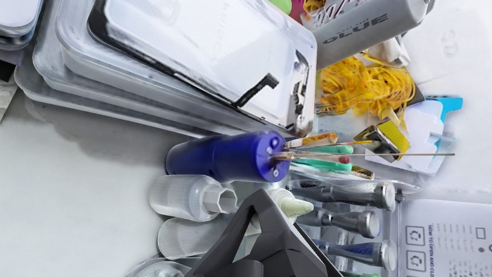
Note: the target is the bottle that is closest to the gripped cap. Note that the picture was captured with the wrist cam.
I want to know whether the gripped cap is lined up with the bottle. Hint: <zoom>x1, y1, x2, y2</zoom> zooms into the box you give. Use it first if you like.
<zoom>170, 107, 340, 277</zoom>
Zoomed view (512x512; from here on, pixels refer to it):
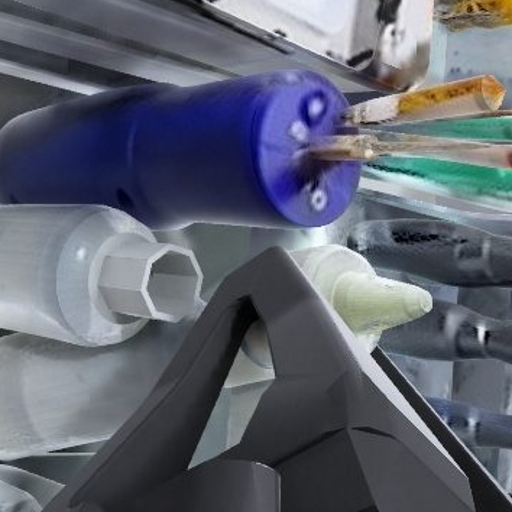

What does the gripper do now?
Swing the gripped cap's rear end 9° down in the image, pivoting on its leading end. Shift the gripped cap 4 mm up in the image and 2 mm closer to the camera. Then slide it straight on.

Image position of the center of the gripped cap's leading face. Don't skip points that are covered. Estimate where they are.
[270, 311]

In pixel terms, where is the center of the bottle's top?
[172, 283]

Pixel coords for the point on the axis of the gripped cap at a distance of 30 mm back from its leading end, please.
[383, 300]

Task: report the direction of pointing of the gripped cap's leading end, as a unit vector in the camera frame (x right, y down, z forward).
[-0.64, 0.25, 0.72]

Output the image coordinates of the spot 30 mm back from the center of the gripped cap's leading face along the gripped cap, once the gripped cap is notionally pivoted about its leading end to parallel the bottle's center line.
[386, 326]

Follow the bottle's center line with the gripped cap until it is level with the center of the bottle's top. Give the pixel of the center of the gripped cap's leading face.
[178, 299]

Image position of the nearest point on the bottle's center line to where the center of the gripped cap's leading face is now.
[264, 292]

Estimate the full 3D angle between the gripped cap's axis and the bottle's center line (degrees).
9°
